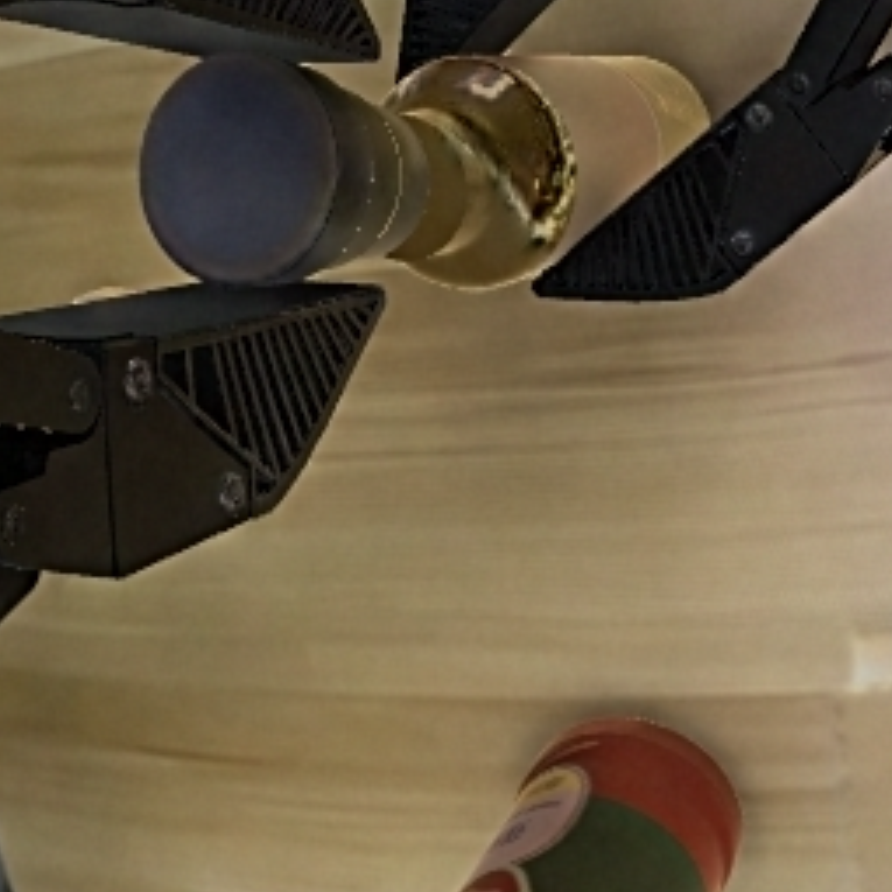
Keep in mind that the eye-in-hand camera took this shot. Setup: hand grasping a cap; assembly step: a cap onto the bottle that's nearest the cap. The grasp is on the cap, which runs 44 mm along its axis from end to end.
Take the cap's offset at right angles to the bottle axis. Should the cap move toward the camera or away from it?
toward

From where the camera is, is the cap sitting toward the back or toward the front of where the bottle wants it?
back

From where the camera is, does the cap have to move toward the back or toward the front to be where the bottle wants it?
front

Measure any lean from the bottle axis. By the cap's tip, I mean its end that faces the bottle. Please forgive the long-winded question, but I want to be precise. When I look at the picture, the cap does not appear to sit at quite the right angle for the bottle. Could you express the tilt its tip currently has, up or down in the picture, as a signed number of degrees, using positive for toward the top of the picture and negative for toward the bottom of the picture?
-5.9°

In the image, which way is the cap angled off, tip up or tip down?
Tip down

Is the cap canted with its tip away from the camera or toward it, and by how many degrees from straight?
Tip away from the camera, 4.9°

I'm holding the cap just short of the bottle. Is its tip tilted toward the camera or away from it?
Away from the camera.

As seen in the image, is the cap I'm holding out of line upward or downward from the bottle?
upward
